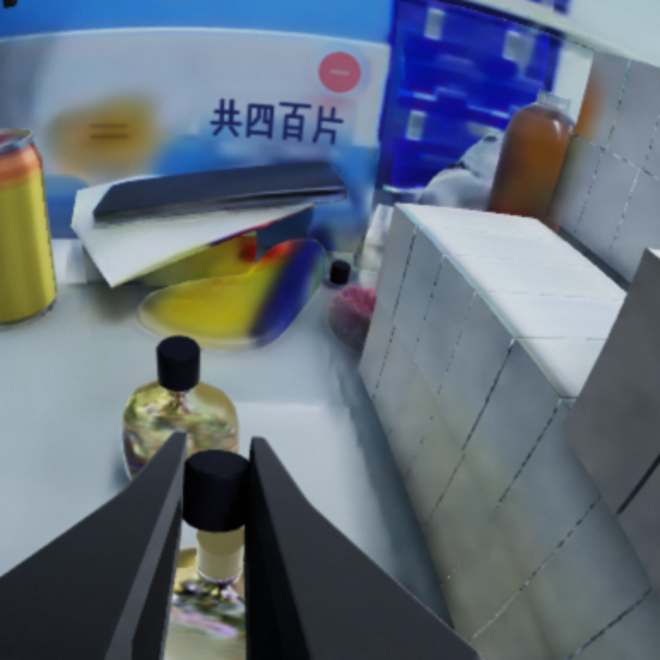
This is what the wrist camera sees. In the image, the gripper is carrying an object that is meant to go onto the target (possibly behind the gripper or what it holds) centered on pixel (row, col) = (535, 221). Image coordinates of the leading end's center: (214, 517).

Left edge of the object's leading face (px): (181, 514)
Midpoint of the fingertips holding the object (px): (218, 454)
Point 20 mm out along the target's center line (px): (224, 482)
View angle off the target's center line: 33 degrees
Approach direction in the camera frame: [-0.05, 0.80, 0.60]
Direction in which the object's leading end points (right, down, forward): [-0.07, 0.97, 0.22]
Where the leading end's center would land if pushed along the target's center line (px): (214, 533)
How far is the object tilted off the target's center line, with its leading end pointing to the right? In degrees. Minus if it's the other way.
-1
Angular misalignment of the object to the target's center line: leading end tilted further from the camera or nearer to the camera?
Nearer
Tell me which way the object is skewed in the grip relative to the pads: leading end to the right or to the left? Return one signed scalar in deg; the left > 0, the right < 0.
0
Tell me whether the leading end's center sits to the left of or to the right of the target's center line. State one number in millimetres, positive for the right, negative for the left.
-1.7
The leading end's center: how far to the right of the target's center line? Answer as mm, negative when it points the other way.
-1.7
